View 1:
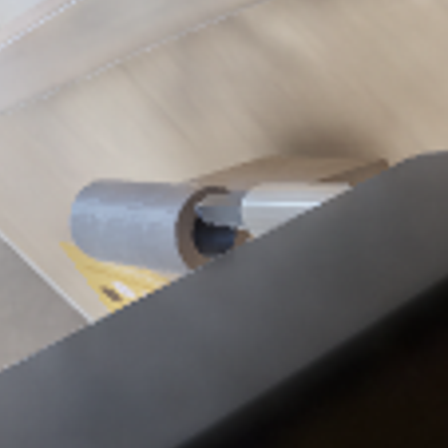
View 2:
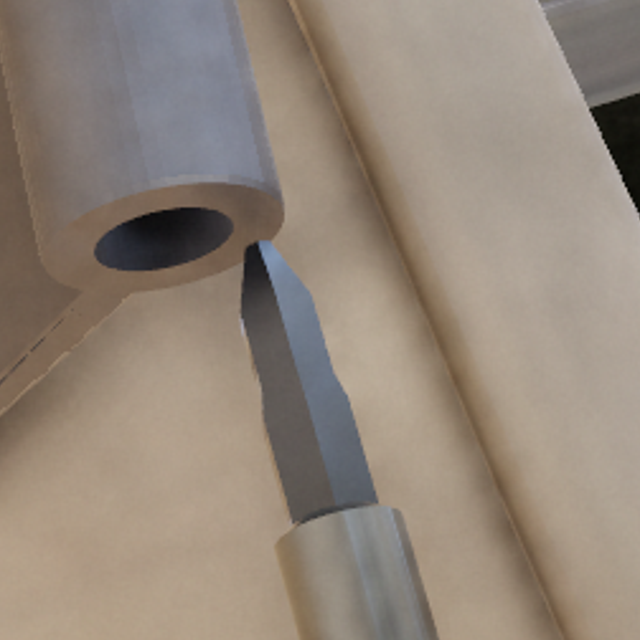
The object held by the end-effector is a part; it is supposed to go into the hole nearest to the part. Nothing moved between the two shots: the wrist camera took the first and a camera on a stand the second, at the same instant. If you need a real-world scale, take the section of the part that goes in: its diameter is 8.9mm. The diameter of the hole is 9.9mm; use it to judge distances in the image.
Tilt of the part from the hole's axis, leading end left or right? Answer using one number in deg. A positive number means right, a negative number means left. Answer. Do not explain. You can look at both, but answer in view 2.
-3
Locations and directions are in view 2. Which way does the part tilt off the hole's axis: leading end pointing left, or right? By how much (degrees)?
Left, 3°
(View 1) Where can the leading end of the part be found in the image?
(199, 209)
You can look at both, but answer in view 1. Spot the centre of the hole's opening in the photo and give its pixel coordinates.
(214, 232)
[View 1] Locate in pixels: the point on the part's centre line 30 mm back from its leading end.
(290, 212)
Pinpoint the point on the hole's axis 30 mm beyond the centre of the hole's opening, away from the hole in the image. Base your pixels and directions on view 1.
(311, 242)
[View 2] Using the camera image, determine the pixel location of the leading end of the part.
(257, 247)
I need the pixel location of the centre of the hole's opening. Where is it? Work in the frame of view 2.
(163, 240)
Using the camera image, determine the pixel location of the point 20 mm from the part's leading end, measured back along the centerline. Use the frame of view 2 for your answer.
(331, 510)
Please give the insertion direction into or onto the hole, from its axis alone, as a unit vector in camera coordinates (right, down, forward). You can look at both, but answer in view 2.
[-0.18, -0.92, 0.34]
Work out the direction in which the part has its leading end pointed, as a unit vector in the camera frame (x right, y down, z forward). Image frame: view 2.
[-0.22, -0.91, 0.35]
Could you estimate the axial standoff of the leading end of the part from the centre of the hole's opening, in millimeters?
1.8 mm
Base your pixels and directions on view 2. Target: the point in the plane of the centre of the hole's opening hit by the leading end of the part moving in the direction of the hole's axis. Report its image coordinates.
(252, 223)
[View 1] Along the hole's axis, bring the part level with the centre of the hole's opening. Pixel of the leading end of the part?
(194, 208)
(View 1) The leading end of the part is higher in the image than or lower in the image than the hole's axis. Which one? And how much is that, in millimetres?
Higher, 4.1 mm
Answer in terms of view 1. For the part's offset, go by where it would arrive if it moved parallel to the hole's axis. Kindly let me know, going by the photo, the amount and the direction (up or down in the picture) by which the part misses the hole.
Up, 4.1 mm
